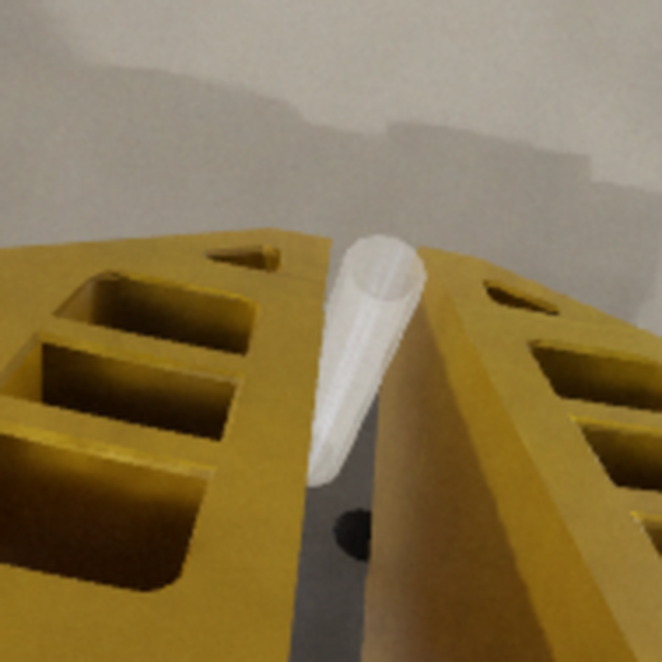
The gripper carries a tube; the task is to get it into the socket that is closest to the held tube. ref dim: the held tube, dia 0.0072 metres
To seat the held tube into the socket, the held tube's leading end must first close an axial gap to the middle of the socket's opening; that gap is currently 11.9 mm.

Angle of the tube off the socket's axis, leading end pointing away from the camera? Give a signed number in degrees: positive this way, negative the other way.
22.8
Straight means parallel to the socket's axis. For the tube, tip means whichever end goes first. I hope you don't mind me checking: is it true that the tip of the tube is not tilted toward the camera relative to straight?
Yes
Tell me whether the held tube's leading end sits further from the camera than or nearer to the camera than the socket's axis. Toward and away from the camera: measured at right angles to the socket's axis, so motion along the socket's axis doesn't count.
Nearer
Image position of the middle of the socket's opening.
[367, 535]
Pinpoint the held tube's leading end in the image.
[310, 456]
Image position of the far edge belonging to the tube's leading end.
[322, 429]
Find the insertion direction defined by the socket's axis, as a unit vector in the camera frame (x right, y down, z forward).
[-0.29, 0.83, 0.47]
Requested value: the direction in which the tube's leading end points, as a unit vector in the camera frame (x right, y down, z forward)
[-0.23, 0.59, 0.77]
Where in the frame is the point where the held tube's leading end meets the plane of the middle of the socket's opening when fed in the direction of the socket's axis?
[288, 521]
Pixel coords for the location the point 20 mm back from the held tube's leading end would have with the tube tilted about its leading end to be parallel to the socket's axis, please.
[356, 323]
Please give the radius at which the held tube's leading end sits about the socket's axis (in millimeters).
10 mm
